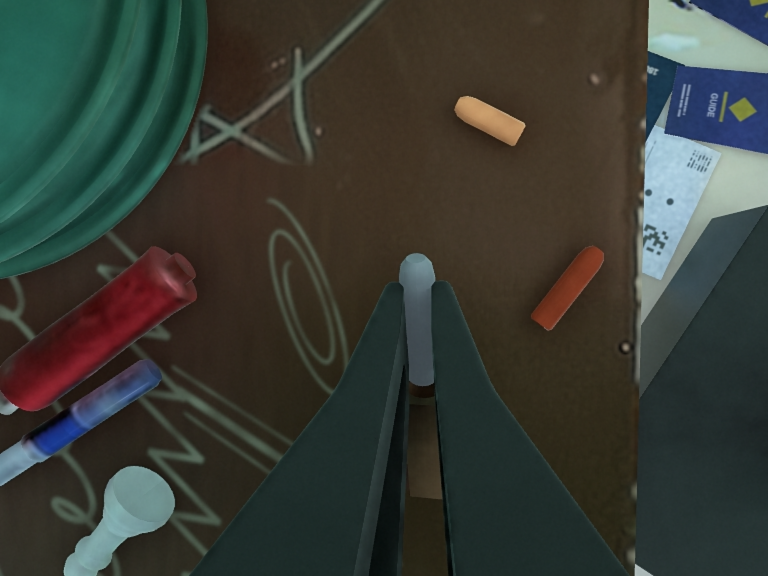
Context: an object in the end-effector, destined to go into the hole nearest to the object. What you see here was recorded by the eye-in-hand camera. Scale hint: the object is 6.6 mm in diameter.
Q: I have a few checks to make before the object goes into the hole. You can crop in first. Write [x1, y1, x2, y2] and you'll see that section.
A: [350, 250, 550, 450]
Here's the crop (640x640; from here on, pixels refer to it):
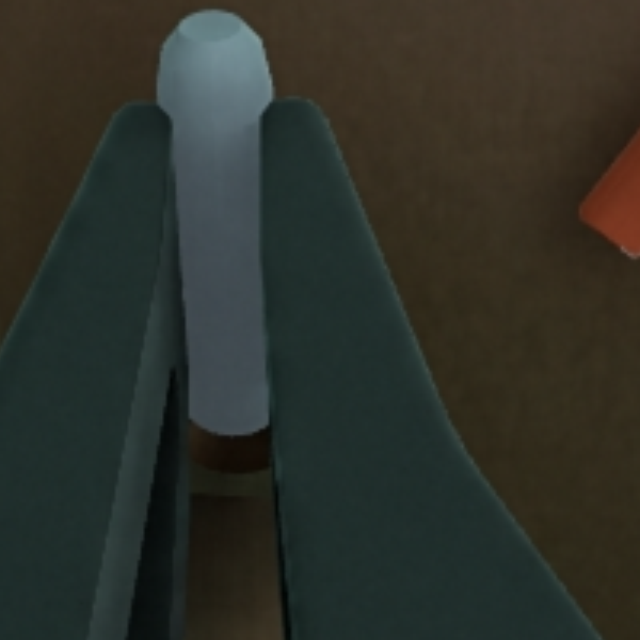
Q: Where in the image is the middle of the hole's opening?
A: (240, 438)
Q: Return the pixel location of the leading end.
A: (234, 406)
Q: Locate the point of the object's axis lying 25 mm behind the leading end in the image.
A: (213, 71)
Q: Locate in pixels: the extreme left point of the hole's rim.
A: (181, 442)
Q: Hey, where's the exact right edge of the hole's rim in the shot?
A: (298, 435)
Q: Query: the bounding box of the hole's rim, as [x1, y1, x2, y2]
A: [181, 405, 299, 473]
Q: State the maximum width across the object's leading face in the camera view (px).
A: 105 px
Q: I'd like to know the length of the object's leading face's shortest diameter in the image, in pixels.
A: 68 px
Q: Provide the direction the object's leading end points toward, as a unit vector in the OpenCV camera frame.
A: [0.08, 0.85, 0.53]
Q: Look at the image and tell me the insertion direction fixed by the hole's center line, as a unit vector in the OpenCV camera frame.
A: [0.08, 0.90, 0.44]
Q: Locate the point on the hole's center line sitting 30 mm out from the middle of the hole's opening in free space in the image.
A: (213, 10)
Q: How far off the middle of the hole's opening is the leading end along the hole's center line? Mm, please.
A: 2.4 mm
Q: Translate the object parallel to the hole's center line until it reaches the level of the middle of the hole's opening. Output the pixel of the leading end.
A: (236, 437)
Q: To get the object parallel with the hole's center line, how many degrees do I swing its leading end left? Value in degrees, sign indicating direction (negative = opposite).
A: 0
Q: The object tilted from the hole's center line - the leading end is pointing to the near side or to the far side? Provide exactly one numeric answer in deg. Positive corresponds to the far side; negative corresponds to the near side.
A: 6
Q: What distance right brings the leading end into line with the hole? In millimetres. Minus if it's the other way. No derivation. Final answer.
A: 0.2
